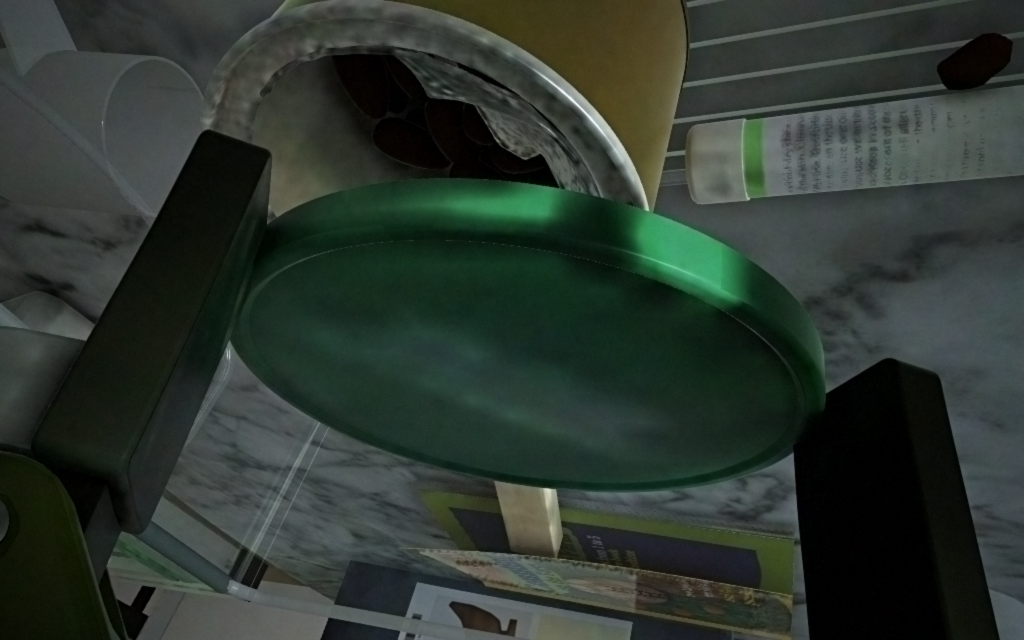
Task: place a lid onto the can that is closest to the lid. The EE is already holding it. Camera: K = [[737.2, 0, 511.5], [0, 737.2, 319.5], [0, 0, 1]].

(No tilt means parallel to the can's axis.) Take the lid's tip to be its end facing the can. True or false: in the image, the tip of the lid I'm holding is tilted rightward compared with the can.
False

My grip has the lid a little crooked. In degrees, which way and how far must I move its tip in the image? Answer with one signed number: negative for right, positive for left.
-9°

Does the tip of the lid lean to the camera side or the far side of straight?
It leans to the camera side, by 7°.

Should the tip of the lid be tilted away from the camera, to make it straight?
Yes

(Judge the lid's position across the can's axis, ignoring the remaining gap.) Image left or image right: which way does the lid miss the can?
Image right

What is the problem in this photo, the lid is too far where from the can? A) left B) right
B

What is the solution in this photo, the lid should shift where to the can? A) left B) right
A

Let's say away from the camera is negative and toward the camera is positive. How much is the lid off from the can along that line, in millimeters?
+13 mm

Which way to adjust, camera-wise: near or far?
Far.
